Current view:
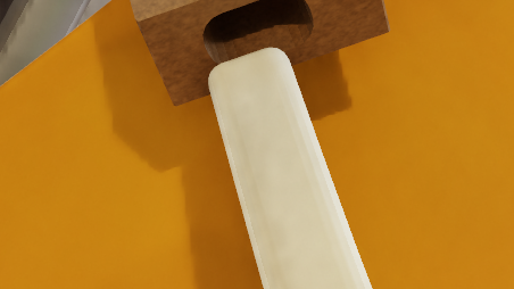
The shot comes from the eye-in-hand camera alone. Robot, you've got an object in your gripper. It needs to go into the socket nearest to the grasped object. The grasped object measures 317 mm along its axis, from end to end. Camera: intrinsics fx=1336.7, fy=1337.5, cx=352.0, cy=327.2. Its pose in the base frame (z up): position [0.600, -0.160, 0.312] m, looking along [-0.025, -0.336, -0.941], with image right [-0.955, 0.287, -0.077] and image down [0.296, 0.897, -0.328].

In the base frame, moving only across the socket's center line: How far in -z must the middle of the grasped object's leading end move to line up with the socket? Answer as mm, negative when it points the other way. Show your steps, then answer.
Move right ≈ 4.1 mm, along [-1.00, -0.02, 0.03]
Move away from the camera ≈ -2.0 mm, along [-0.04, 0.24, -0.97]
z: 4.1 × 0.03 + -2.0 × -0.97 = 2.1 mm
Answer: -2.1

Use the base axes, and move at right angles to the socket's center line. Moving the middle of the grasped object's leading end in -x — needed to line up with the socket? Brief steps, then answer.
Move right ≈ 4.1 mm, along [-1.00, -0.02, 0.03]
Move away from the camera ≈ -2.0 mm, along [-0.04, 0.24, -0.97]
x: 4.1 × -1.0 + -2.0 × -0.04 = -4.0 mm
Answer: Yes

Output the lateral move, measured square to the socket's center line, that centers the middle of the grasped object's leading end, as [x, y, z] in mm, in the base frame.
[-4.0, -0.6, 2.1]

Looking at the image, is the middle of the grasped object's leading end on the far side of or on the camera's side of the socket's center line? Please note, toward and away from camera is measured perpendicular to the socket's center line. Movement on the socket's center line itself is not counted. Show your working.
Leading end at x=246, y=66, socket at x=258, y=30
Gap along the axis ≈ 5.5 mm
Pushed straight in, it lands at x=239, y=46
Its miss has a component of 8.4 px away from the camera
Scale that way ≈ 4.13 px/mm
Offset = 8.4 / 4.13 = 2.0 mm
Answer: Far side

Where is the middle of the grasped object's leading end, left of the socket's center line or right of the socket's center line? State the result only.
Left

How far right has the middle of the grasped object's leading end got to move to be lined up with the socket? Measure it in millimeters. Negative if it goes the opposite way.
4.1

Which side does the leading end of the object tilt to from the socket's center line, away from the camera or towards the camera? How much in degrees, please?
Away, 10°

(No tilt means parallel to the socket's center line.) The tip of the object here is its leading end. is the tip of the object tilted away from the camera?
yes

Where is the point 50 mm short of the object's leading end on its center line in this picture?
x=305, y=246

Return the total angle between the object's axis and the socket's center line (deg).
10°
